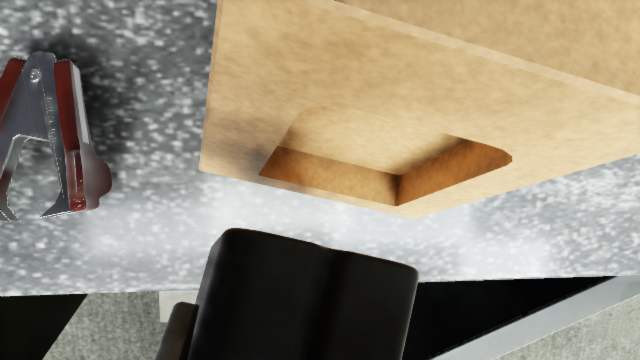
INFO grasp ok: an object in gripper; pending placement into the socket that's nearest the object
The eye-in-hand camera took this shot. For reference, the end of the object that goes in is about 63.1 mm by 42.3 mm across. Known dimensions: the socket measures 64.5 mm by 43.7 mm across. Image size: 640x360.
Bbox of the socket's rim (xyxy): [257, 96, 531, 206]
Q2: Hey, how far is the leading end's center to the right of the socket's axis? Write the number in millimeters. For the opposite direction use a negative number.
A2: -12.2
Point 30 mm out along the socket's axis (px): (345, 294)
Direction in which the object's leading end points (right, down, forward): [0.19, -0.95, 0.23]
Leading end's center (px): (300, 252)
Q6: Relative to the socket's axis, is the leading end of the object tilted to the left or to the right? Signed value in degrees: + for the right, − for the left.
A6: 1.5
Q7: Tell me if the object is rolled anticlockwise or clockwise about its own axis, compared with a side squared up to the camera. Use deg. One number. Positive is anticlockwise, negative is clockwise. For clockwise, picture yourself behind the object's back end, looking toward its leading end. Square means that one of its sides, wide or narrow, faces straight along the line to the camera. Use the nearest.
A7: -11.6
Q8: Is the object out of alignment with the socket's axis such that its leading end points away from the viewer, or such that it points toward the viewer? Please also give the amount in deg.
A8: 0.7° toward
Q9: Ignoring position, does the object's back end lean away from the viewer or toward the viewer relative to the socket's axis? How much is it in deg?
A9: 0.7° away
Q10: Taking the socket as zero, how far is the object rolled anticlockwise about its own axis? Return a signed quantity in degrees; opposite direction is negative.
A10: -0.1
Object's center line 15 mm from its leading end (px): (288, 313)
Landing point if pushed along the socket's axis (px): (315, 171)
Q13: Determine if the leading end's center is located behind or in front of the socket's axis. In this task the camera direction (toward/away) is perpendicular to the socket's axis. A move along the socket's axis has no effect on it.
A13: Behind
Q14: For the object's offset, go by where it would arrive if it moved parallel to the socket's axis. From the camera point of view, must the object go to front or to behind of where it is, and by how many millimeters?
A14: To front, 11.4 mm
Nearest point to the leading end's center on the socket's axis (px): (351, 256)
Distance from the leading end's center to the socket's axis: 16.7 mm
